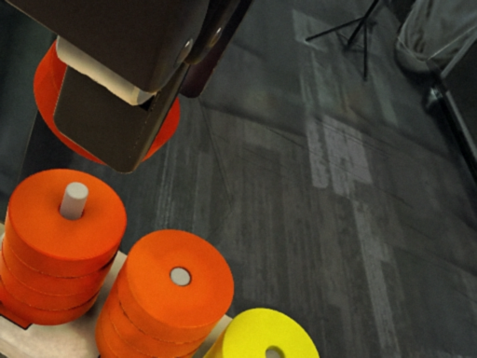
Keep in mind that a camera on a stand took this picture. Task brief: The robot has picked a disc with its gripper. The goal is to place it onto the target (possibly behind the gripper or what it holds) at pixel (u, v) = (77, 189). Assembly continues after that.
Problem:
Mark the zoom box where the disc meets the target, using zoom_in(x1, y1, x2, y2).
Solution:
zoom_in(0, 10, 230, 240)
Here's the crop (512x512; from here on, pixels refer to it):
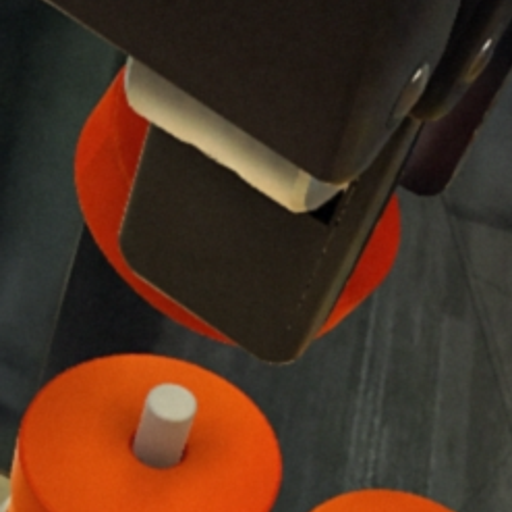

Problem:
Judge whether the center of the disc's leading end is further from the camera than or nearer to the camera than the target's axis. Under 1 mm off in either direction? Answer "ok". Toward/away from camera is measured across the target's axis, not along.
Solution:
ok

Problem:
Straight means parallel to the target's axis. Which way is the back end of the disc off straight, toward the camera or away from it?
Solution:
Toward the camera, by 8°.

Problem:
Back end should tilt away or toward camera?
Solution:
away

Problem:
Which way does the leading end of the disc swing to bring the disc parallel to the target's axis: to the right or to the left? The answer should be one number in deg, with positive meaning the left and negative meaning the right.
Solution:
-16

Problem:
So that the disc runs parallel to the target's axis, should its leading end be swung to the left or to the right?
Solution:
Right
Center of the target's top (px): [173, 400]
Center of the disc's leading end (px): [226, 213]
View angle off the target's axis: 41 degrees
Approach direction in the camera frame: [-0.39, 0.65, 0.65]
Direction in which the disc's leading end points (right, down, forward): [-0.63, 0.45, 0.64]
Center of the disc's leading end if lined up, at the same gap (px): [231, 215]
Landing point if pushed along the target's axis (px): [168, 399]
